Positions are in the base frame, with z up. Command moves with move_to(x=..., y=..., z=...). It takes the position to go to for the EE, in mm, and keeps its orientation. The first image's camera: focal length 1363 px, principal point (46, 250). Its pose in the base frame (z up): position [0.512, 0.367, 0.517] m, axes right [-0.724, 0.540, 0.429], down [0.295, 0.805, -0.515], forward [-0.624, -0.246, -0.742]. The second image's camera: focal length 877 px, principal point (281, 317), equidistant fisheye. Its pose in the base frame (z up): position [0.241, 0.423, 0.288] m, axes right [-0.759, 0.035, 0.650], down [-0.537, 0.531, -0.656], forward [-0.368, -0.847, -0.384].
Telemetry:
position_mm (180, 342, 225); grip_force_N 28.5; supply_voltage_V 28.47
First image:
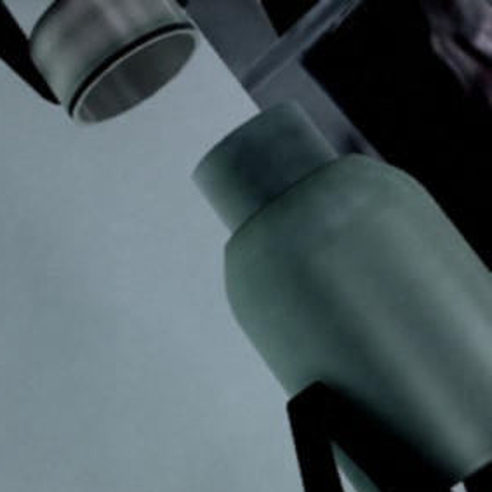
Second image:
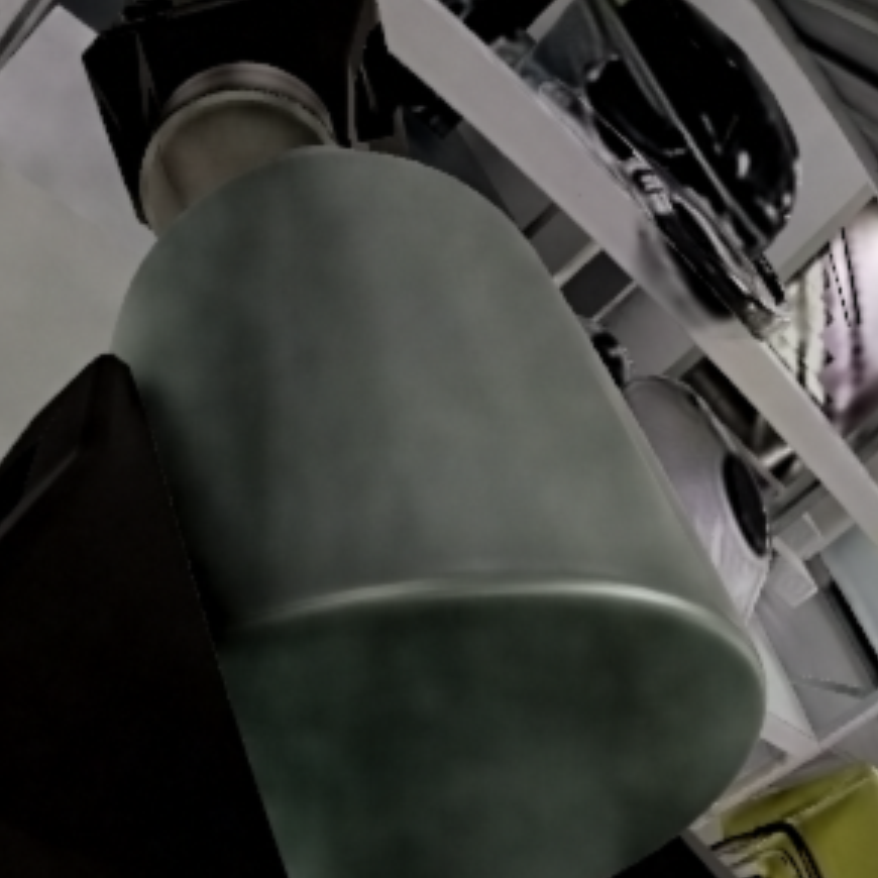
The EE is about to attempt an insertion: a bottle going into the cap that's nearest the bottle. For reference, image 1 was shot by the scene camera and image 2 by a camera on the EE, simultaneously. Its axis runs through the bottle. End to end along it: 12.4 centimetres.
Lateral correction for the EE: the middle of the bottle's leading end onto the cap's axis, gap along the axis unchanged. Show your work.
Now at (180, 342, 225)
Move by (9, 0, -15)
x: 180 + 9 = 189
y: 342 + 0 = 342
z: 225 - 15 = 210
So: move_to(x=189, y=342, z=210)
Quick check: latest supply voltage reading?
28.47 V
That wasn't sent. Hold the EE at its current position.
move_to(x=180, y=342, z=225)
